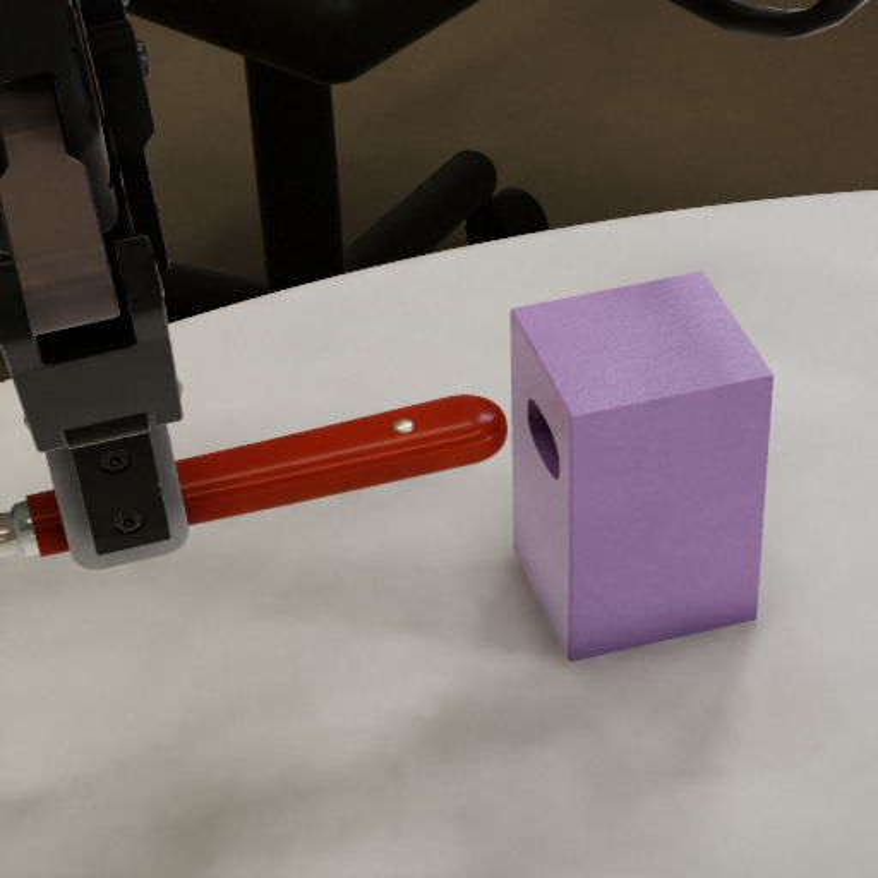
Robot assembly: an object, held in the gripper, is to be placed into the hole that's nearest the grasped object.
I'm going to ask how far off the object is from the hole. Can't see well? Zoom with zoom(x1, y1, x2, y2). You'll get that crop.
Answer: zoom(160, 190, 640, 670)
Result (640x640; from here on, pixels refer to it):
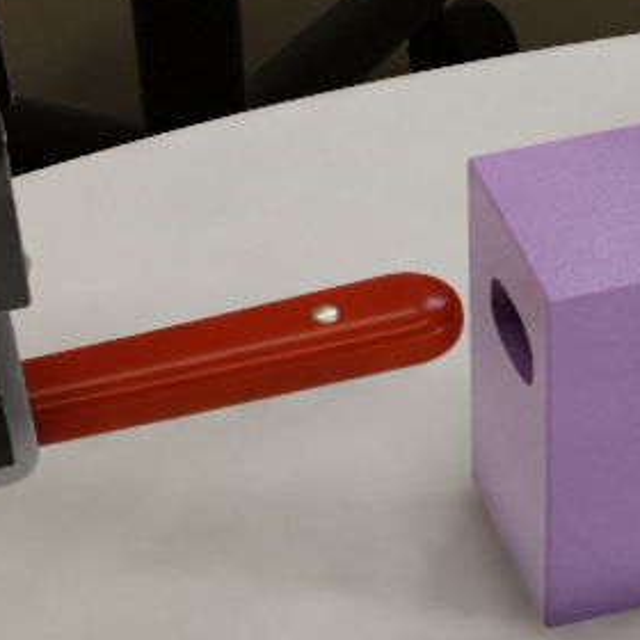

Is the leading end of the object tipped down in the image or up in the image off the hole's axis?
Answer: Up

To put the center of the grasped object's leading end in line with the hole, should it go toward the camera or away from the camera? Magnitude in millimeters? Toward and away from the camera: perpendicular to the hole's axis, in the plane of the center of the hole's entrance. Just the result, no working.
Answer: Away, 2 mm

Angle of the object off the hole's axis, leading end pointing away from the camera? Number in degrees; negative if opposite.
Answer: -2.9

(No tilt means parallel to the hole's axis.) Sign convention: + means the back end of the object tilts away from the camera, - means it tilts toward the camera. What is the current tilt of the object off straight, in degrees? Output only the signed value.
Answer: +2.9

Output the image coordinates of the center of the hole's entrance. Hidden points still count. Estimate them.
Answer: (511, 331)

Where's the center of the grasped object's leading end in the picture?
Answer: (461, 305)

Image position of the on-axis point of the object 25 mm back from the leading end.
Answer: (294, 347)

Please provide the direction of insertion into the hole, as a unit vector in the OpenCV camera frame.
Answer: [0.96, -0.20, 0.21]

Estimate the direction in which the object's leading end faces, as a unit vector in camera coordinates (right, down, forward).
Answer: [0.96, -0.24, 0.15]

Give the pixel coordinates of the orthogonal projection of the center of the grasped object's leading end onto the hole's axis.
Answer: (465, 340)

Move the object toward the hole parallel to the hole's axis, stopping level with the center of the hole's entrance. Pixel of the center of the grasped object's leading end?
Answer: (507, 295)
